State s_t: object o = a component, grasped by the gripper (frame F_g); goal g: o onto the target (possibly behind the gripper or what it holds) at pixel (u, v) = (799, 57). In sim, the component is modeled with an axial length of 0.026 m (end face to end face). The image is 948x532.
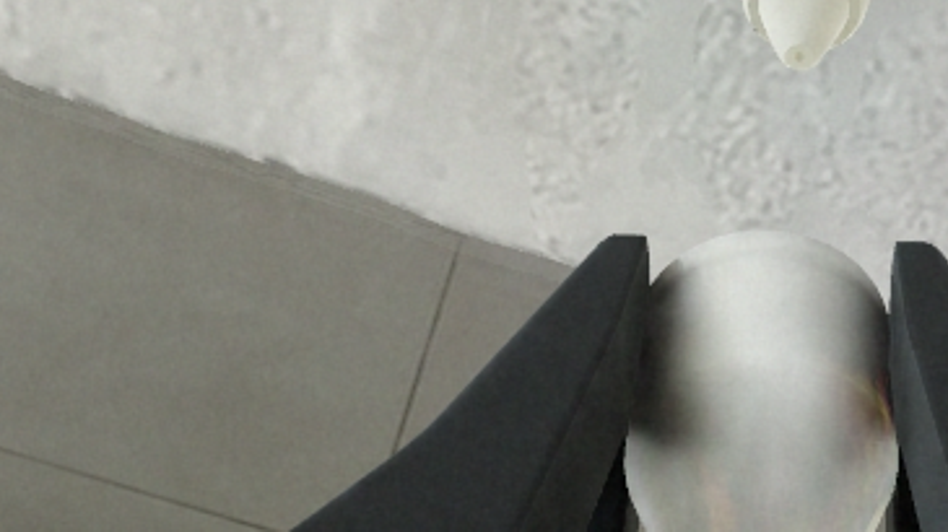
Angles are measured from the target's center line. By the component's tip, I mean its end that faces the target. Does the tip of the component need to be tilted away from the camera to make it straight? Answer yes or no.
no
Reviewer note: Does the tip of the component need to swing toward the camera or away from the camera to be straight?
The tip needs to swing 7° toward the camera.
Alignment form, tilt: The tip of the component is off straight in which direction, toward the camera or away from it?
The tip is off straight by 7° away from the camera.
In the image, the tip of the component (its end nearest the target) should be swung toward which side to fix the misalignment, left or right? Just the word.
right
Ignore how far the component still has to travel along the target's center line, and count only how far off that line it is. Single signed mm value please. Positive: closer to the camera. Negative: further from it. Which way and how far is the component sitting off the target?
-2
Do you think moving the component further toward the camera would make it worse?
No
